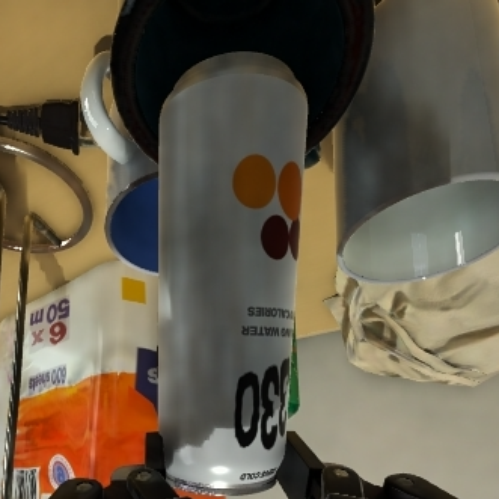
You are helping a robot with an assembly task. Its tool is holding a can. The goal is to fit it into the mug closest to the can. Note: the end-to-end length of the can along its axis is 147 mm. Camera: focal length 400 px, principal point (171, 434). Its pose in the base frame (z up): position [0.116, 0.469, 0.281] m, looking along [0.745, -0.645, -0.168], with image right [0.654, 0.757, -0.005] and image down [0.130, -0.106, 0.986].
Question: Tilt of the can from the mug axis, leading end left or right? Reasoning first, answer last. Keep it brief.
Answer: Leading end at (232, 97)
50 mm back along its center line: (229, 241)
If it were straight, that would be at (235, 217)
The difference has a component of 6.8 px left
At about 2.74 px/mm, that's 6.8 / 2.74 = 2.5 mm
Its rear end leans asin(2.5 / 50) = 3° that way, so its leading end points right
So: right
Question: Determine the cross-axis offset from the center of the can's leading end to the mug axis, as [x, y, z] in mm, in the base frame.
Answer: [13.5, -6.9, 0.0]
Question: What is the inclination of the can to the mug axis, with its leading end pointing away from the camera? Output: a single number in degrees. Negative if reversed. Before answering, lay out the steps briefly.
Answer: If it were straight, the can would be seen about 41° from end-on
It's seen about 60° from end-on
Its rear end leans 60 - 41 = 19° farther from the camera, so its leading end points closer to the camera
So: -19
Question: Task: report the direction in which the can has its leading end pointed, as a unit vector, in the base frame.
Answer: [-0.26, 0.21, -0.94]
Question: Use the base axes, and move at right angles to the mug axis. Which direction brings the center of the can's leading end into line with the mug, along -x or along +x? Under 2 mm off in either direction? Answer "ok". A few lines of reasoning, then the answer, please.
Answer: Move right ≈ 1.0 mm, along [0.51, 0.86, 0.00]
Move farther from the camera ≈ 15.2 mm, along [0.86, -0.51, 0.00]
x: 1.0 × 0.51 + 15.2 × 0.86 = 13.6 mm
So: +x
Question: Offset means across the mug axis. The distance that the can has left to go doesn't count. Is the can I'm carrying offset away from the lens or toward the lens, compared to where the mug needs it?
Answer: It's offset toward the lens.
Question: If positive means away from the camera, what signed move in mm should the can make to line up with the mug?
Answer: +15.2 mm
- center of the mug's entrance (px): (234, 89)
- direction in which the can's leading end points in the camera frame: [0.00, -0.98, -0.17]
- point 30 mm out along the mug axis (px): (236, 151)
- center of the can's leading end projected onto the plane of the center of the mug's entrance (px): (231, 49)
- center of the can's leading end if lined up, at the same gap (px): (235, 133)
